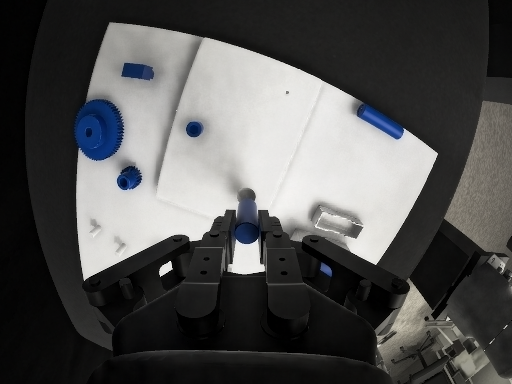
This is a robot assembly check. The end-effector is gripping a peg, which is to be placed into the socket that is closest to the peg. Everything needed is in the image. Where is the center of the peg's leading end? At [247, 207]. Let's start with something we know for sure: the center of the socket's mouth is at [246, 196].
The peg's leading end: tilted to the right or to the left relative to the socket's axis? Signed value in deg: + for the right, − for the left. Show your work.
Leading end at [247, 207]
30 mm back along its center line: [247, 221]
If it were straight, that would be at [246, 224]
The difference has a component of 0.3 px to the right
At about 1.38 px/mm, that's 0.3 / 1.38 = 0.2 mm
Its tail end leans asin(0.2 / 30) = 0° that way
So: 0
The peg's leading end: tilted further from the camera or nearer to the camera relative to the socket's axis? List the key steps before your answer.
Leading end at [247, 207]
30 mm back along its center line: [247, 221]
If it were straight, that would be at [246, 224]
The difference has a component of 2.9 px nearer to the camera
At about 1.2 px/mm, that's 2.9 / 1.2 = 2.4 mm
Its tail end leans asin(2.4 / 30) = 5° that way, so its leading end points further from the camera
So: further
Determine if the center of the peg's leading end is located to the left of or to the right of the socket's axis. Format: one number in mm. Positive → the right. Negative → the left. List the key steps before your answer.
Leading end at [247, 207], socket at [246, 196]
Gap along the axis ≈ 12.6 mm
Pushed straight in, it lands at [247, 201]
Its miss has a component of 1.9 px to the right
Scale that way ≈ 1.12 px/mm
Offset = 1.9 / 1.12 = 1.7 mm
So: 1.7
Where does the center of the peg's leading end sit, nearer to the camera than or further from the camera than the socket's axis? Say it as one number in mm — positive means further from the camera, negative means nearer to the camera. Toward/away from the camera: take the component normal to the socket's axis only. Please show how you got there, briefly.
Leading end at [247, 207], socket at [246, 196]
Gap along the axis ≈ 12.6 mm
Pushed straight in, it lands at [247, 201]
Its miss has a component of 4.5 px further from the camera
Scale that way ≈ 1.03 px/mm
Offset = 4.5 / 1.03 = 4.4 mm
So: 4.4
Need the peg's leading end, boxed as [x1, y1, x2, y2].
[237, 198, 256, 215]
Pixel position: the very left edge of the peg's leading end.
[237, 206]
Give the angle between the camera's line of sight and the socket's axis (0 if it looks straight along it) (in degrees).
23°
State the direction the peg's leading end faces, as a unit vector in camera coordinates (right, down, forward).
[-0.03, -0.29, 0.96]
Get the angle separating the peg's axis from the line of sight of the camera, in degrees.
21°
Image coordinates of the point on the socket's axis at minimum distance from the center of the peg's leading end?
[245, 202]
